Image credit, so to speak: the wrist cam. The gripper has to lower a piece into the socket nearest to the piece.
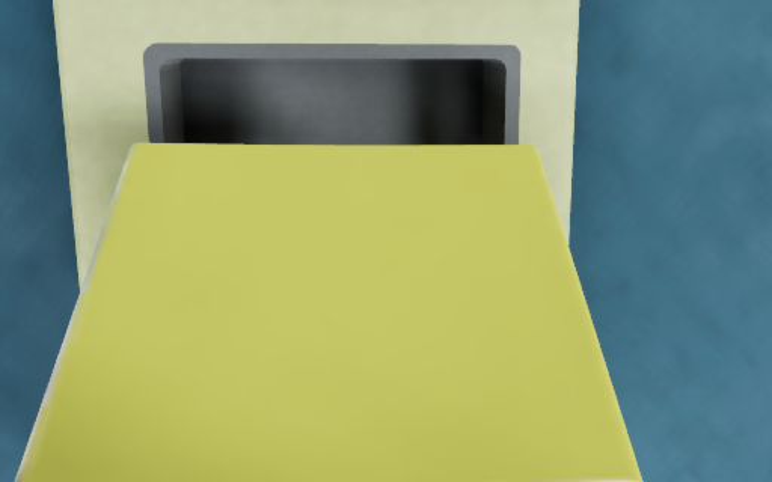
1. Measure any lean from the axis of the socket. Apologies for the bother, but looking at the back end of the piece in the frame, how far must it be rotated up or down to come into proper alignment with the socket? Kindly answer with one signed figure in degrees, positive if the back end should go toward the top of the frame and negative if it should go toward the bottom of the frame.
+28°

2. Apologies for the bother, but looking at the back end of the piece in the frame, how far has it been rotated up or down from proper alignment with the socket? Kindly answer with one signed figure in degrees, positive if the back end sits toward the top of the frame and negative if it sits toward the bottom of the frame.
-28°

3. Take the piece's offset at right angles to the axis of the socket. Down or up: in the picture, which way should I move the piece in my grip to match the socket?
up

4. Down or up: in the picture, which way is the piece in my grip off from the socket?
down

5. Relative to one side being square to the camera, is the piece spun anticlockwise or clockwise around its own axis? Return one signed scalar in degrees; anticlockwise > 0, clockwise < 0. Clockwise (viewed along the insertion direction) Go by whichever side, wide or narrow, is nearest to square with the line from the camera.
1

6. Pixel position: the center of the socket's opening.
[338, 225]

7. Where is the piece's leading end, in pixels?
[337, 282]

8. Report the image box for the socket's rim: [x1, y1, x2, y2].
[158, 55, 506, 384]

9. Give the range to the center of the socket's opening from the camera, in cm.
18.8 cm

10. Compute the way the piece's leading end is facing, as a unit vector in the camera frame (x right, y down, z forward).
[-0.05, -0.66, 0.75]

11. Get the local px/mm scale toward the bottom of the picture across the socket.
4.5

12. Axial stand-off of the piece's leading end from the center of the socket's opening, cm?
Can't tell exactly when looking along the axis: probably 0.50 to 2.40 cm. A look from the side would settle it.

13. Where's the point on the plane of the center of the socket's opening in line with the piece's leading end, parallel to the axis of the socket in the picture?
[335, 258]

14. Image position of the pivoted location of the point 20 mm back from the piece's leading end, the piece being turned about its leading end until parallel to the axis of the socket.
[338, 314]

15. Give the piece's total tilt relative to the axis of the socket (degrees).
28
